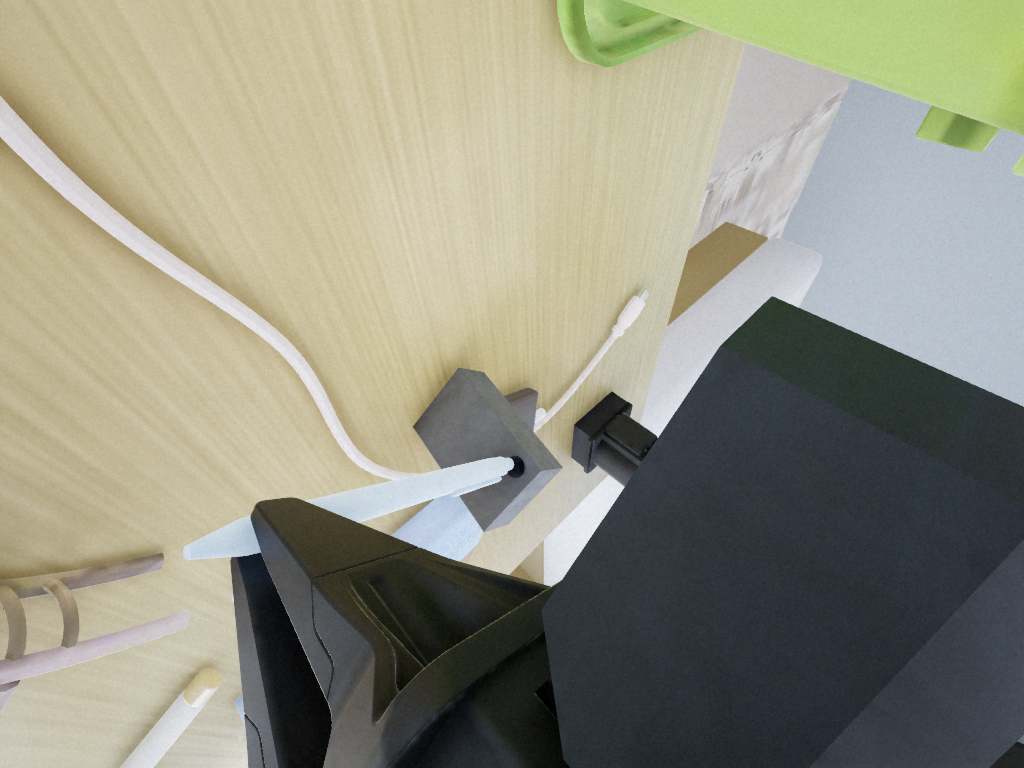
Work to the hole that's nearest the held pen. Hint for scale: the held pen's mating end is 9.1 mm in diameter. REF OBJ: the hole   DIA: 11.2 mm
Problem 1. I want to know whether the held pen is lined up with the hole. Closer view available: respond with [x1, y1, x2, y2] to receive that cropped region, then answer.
[440, 410, 540, 510]
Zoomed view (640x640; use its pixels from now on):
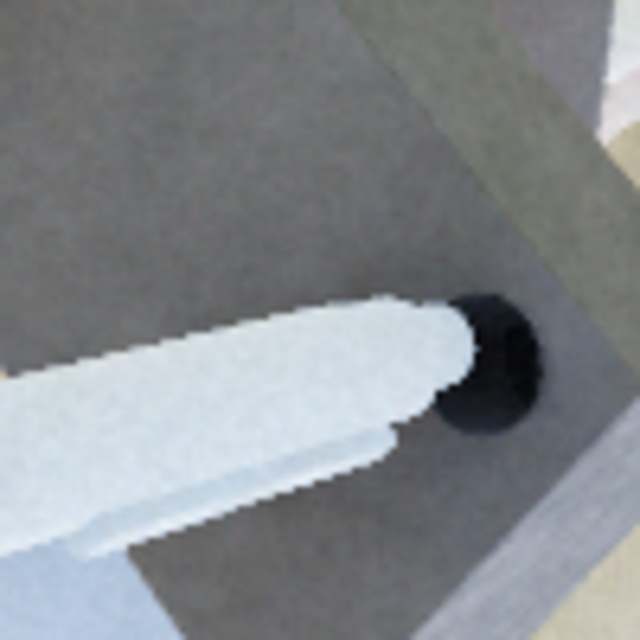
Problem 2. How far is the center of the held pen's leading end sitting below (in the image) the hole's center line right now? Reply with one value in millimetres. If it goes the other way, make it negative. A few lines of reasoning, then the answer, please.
Leading end at (437, 345), hole at (480, 364)
Gap along the axis ≈ 1.5 mm
Pushed straight in, it lands at (448, 344)
Its miss has a component of 23.6 px toward the top of the picture
Scale that way ≈ 12.98 px/mm
Offset = 23.6 / 12.98 = 1.8 mm
=> -1.8
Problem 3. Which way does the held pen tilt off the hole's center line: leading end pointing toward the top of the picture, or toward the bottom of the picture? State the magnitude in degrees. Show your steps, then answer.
Leading end at (437, 345)
50 mm back along its center line: (74, 445)
If it were straight, that would be at (11, 395)
The difference has a component of 57.5 px toward the bottom of the picture
At about 16.07 px/mm, that's 57.5 / 16.07 = 3.6 mm
Its rear end leans asin(3.6 / 50) = 4° that way, so its leading end points toward the top of the picture
=> Up, 4 degrees
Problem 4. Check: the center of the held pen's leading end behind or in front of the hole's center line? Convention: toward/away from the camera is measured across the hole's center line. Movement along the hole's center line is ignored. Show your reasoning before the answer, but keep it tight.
Leading end at (437, 345), hole at (480, 364)
Gap along the axis ≈ 1.5 mm
Pushed straight in, it lands at (448, 344)
Its miss has a component of 29.2 px away from the viewer
Scale that way ≈ 10.76 px/mm
Offset = 29.2 / 10.76 = 2.7 mm
=> Behind
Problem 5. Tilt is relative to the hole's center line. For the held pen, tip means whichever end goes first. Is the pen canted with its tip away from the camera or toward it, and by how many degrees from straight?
Tip away from the camera, 5°
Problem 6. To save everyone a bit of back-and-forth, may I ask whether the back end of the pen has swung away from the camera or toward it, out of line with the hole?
Toward
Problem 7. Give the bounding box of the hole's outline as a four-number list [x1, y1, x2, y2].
[420, 292, 541, 437]
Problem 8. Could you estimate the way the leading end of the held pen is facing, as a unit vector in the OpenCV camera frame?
[0.45, 0.03, 0.89]
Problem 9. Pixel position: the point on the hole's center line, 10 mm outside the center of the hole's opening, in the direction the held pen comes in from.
(409, 373)
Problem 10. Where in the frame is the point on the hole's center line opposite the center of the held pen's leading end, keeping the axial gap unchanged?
(469, 365)
